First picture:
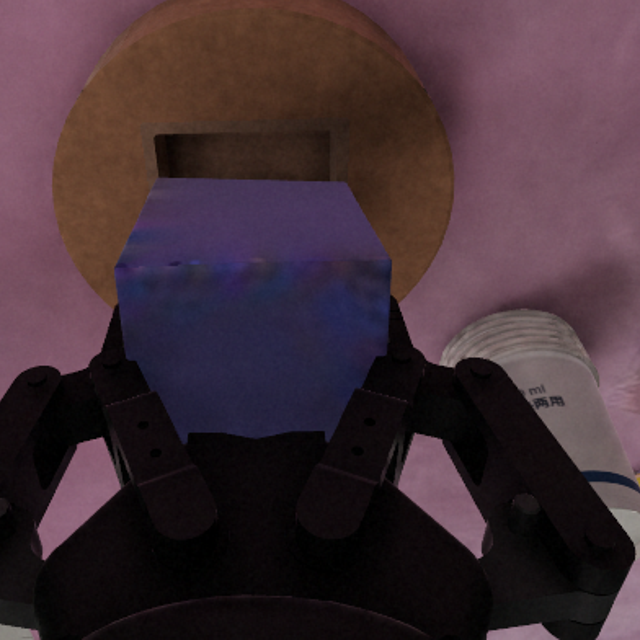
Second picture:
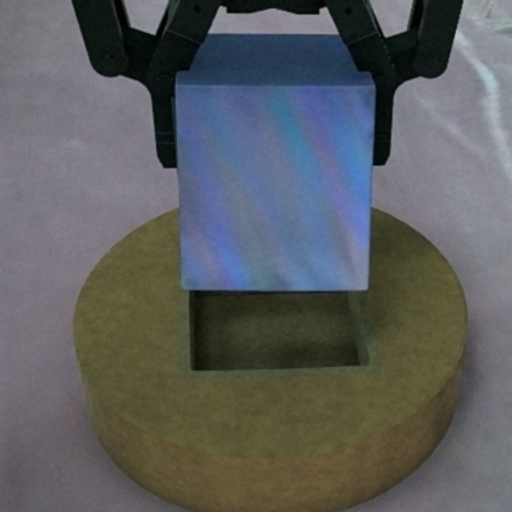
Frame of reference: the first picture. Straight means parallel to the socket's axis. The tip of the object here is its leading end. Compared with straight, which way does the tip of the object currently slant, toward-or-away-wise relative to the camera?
Away from the camera
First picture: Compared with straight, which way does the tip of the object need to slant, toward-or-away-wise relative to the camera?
Toward the camera
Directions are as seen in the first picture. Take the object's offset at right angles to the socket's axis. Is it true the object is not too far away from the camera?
No
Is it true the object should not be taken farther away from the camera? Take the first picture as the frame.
Yes
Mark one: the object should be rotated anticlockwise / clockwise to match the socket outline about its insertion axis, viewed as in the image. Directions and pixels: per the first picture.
anticlockwise
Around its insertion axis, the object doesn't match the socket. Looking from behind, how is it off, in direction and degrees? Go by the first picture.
Clockwise by 3°
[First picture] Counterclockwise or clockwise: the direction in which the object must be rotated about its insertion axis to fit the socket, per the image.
counterclockwise
